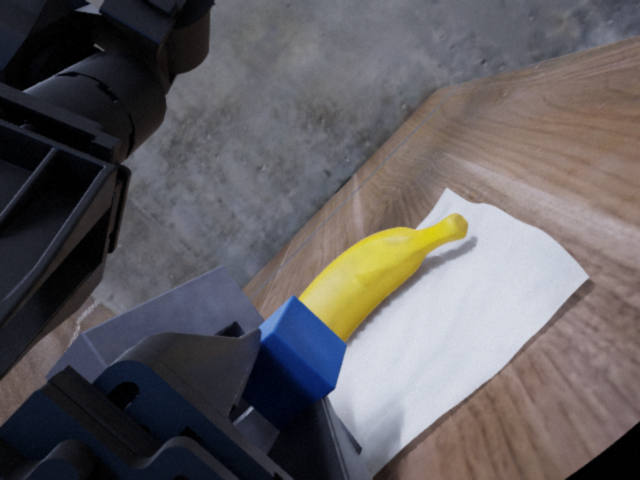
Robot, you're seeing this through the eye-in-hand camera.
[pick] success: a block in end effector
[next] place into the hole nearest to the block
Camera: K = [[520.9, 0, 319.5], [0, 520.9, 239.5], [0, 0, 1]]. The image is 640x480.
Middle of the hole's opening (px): (235, 369)
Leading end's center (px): (262, 382)
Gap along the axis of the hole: 5.5 mm
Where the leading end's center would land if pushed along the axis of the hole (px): (253, 389)
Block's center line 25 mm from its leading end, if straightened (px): (308, 348)
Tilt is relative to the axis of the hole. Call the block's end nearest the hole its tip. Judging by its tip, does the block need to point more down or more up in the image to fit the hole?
up
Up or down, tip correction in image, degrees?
Up 3°
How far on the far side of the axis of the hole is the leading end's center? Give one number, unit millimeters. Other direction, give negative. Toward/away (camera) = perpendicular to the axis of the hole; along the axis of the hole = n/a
1.5
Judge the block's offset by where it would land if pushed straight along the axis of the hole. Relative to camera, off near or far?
Far
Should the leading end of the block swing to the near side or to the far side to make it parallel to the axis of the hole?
Far side
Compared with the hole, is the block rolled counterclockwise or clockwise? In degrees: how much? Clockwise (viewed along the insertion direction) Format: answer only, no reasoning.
Counterclockwise, 14 degrees
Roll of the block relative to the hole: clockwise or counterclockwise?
Counterclockwise
